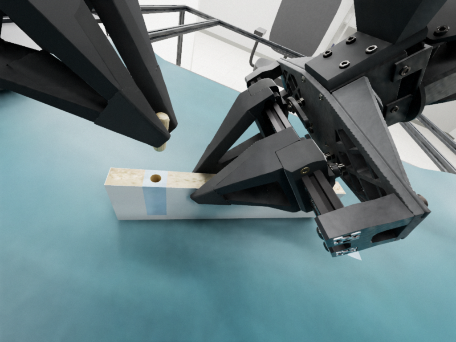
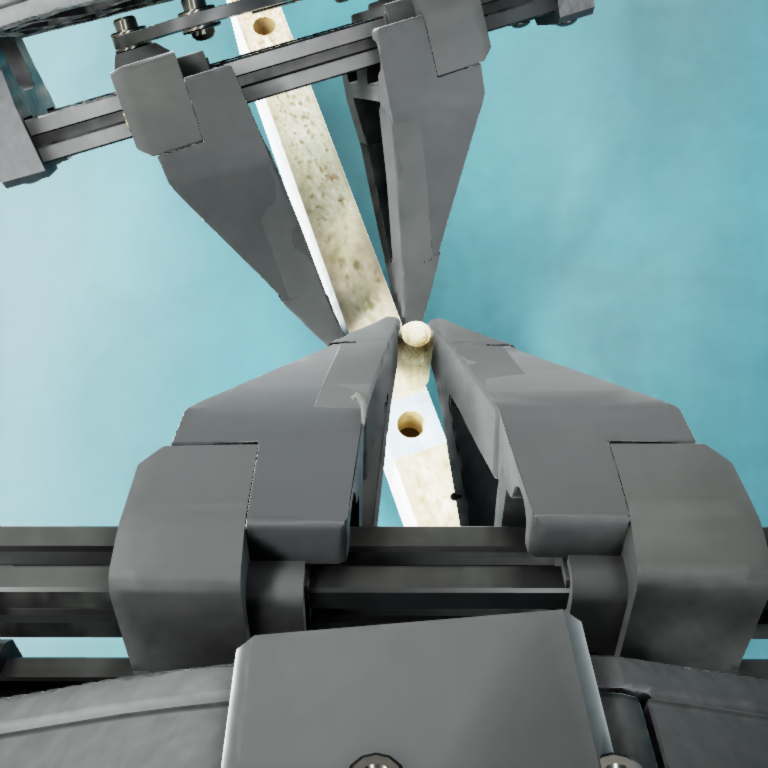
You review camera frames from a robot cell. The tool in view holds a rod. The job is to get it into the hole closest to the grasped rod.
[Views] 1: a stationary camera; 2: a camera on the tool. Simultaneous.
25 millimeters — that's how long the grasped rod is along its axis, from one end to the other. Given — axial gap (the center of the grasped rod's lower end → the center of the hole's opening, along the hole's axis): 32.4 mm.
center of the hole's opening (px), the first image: x=155, y=178
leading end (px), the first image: x=159, y=148
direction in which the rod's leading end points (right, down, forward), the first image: [-0.34, 0.62, 0.71]
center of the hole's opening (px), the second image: x=410, y=424
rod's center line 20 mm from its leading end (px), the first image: x=161, y=123
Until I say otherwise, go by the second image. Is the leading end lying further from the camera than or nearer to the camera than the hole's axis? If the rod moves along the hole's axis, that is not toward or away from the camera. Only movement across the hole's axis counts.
further
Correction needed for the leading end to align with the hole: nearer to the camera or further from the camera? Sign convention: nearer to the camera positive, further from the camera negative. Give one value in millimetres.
2.3
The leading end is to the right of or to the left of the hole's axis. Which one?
left
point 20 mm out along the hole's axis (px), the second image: x=413, y=403
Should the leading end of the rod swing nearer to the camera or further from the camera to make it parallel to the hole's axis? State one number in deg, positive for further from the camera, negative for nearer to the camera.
4
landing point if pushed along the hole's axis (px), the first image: x=159, y=178
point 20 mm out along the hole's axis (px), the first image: x=155, y=160
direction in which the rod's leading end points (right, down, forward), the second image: [0.00, 0.39, 0.92]
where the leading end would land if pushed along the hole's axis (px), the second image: x=409, y=416
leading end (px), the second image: x=412, y=378
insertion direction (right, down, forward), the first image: [-0.28, 0.65, 0.71]
